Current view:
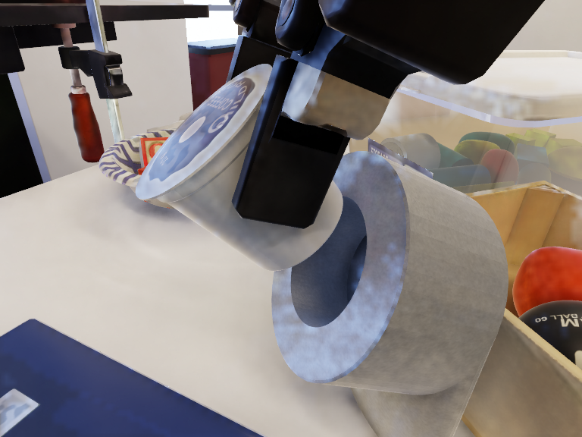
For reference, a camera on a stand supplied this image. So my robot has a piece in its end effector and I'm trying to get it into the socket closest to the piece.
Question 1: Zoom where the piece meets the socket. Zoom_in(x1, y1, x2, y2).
zoom_in(110, 60, 460, 410)
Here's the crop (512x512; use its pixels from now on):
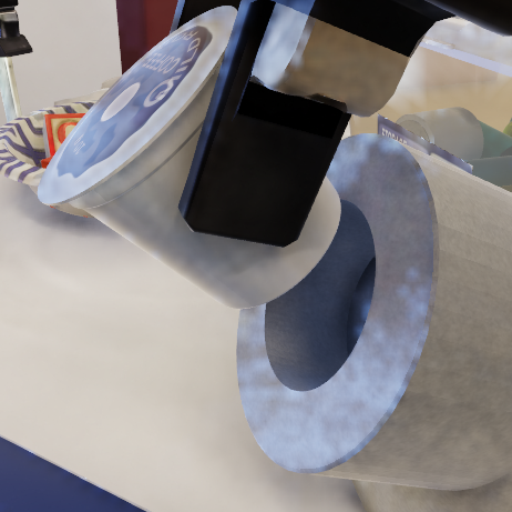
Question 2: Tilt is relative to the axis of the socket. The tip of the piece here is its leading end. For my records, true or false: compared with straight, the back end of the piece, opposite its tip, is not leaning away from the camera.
True
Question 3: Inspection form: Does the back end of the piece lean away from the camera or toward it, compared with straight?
The back end leans 12° toward the camera.
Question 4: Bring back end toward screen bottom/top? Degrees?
Toward screen bottom, 23°
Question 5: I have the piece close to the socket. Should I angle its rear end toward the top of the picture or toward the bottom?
Bottom
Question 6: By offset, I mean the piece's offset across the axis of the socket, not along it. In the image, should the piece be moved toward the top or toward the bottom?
Bottom
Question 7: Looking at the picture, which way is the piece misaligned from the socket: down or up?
Up
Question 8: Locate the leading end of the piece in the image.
[273, 242]
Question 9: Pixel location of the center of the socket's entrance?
[312, 291]
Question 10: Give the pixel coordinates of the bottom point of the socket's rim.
[285, 386]
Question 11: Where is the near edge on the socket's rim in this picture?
[368, 312]
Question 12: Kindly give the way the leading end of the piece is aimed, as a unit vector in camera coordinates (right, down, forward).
[0.59, 0.61, 0.53]
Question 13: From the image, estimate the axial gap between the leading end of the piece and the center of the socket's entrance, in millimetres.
14
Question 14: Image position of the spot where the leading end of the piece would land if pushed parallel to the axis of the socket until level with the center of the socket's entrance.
[323, 258]
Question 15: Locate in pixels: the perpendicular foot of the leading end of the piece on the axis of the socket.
[262, 277]
